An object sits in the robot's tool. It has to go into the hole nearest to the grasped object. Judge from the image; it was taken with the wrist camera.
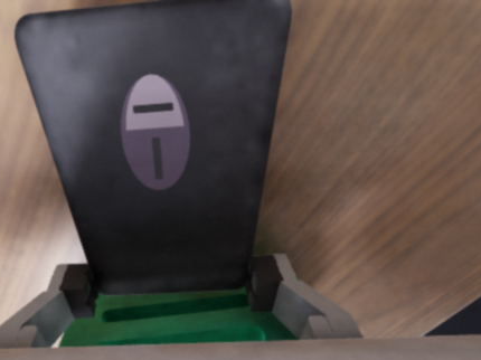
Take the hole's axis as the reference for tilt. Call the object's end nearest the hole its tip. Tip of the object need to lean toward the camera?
Yes
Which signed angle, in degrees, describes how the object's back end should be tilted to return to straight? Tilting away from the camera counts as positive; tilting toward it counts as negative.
+12°
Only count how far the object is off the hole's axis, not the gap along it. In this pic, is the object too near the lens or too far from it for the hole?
Too near
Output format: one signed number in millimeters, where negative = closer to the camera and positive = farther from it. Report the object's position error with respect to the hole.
-1.5
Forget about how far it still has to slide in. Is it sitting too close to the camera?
Yes
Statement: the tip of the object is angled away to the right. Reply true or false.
false
